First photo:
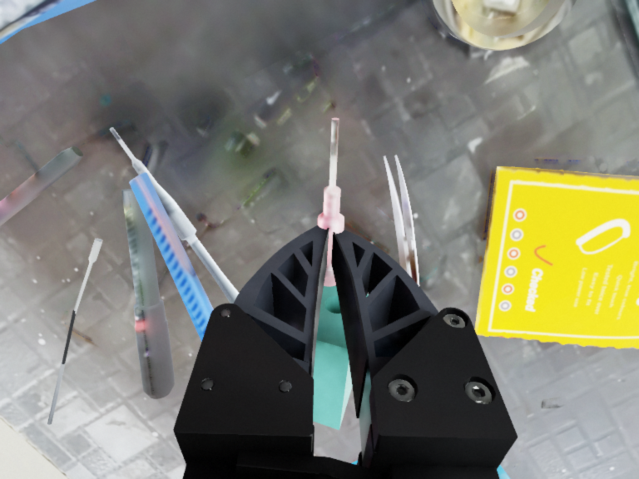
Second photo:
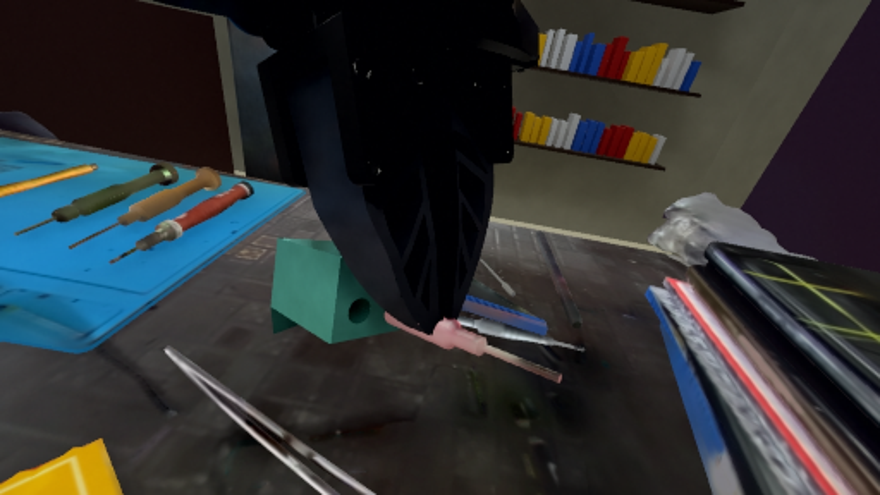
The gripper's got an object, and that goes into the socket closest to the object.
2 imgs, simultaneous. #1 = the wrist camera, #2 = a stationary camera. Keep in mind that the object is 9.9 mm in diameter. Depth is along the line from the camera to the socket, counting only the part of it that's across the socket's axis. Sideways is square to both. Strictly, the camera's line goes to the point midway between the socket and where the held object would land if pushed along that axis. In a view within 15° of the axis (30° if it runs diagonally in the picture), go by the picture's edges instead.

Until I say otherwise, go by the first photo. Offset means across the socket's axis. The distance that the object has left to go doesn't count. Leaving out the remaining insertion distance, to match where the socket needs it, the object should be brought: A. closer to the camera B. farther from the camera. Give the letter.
B

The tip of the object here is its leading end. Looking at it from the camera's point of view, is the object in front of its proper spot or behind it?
front

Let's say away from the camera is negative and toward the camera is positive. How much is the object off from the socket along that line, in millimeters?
+3.3 mm

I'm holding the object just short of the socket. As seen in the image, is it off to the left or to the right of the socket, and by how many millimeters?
To the left, 4.4 mm
